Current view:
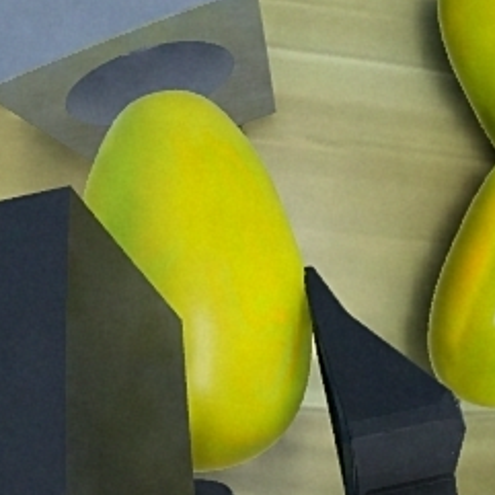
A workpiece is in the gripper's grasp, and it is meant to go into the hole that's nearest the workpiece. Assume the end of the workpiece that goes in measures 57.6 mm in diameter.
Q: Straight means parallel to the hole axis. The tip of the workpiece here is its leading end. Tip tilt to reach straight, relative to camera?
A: 12° toward the camera.

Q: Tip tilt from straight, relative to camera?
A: 12° away from the camera.

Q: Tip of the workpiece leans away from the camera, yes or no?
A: Yes

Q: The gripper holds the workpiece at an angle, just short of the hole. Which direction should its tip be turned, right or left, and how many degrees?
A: Left, 8 degrees

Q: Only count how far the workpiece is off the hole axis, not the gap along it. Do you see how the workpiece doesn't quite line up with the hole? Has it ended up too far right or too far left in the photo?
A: It's ended up too far right.
